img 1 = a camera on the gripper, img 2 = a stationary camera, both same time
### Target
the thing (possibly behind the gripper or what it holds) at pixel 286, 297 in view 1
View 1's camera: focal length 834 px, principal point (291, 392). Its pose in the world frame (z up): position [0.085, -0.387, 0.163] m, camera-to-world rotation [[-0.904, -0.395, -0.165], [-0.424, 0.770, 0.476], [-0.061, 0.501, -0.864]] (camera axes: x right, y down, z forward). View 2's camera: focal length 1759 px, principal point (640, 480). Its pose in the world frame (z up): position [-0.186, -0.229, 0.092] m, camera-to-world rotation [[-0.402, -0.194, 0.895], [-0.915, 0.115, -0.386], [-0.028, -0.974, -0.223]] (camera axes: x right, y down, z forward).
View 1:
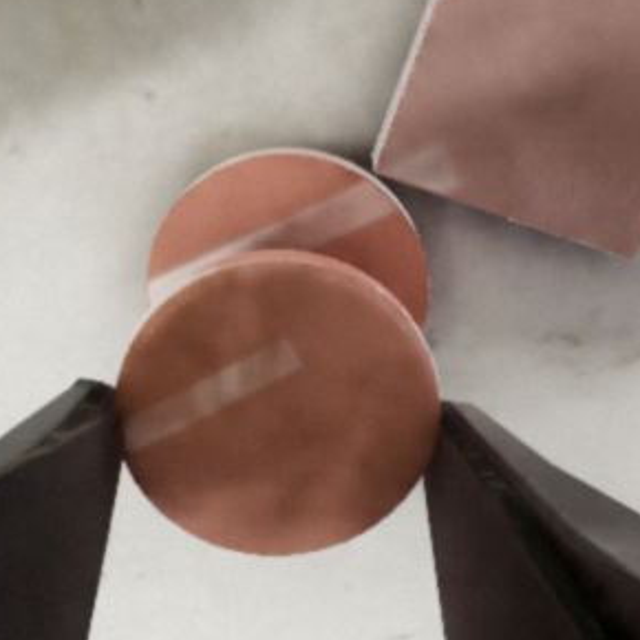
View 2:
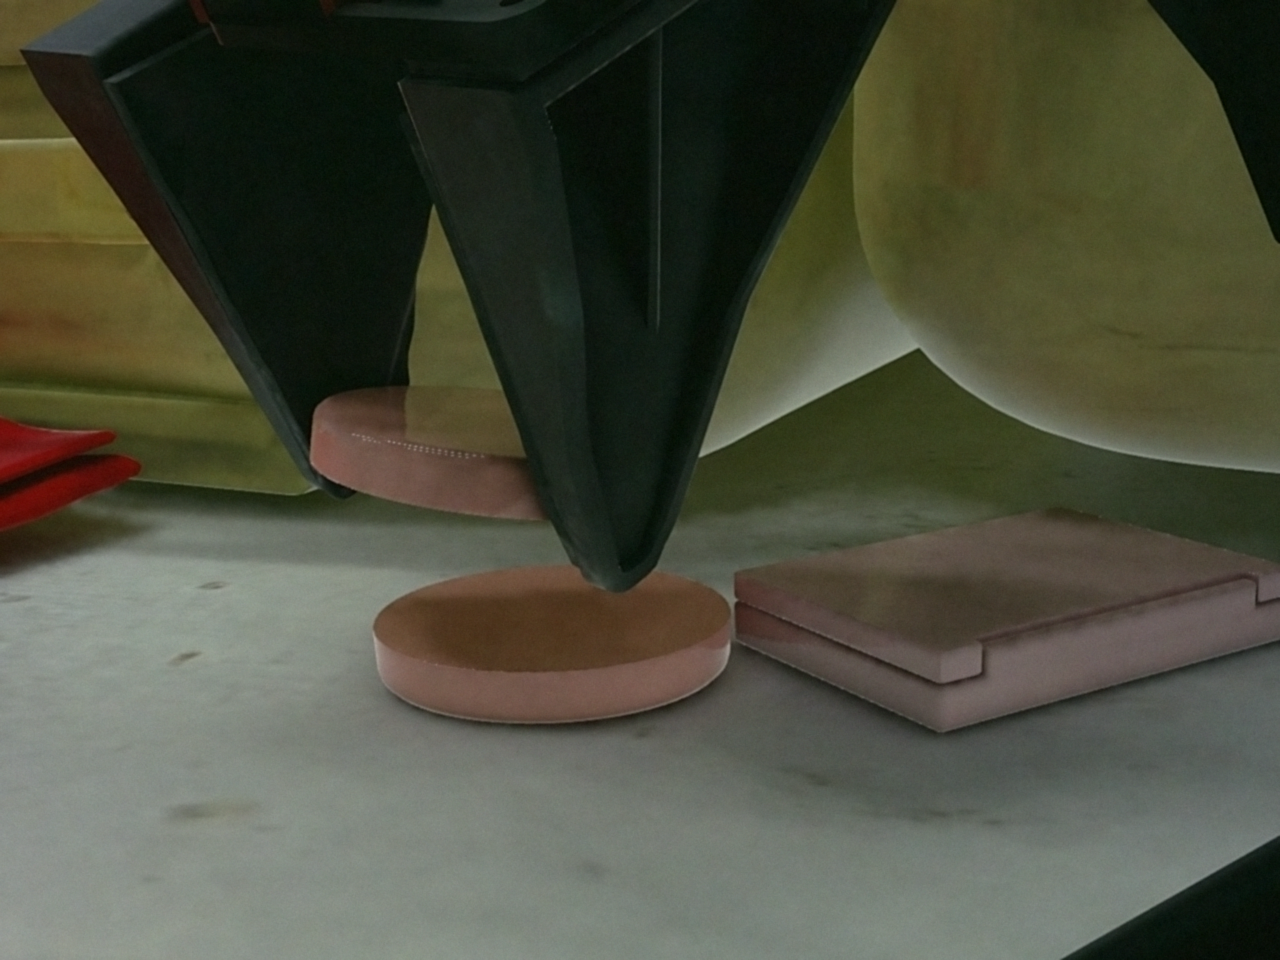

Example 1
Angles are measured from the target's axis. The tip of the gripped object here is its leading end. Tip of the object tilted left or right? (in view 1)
Left
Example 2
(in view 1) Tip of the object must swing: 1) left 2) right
2
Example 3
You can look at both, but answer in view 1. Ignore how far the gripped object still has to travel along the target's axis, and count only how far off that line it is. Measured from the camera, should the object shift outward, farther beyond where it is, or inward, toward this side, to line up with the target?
Inward
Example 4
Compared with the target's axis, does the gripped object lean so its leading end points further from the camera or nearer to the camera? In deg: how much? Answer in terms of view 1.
7° further
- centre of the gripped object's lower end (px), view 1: (277, 403)
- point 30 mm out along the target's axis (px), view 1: (275, 368)
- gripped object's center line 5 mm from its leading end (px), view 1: (278, 415)
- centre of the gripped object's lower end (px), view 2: (499, 473)
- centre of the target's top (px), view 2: (552, 612)
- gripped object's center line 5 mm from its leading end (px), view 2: (502, 441)
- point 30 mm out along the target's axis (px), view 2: (544, 427)
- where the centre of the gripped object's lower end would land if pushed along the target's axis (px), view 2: (506, 628)
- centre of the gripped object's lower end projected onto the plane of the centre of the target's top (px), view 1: (286, 342)
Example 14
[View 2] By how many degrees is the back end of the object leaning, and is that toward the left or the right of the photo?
8°, toward the right.
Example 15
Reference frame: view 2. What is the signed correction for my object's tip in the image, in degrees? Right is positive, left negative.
8°
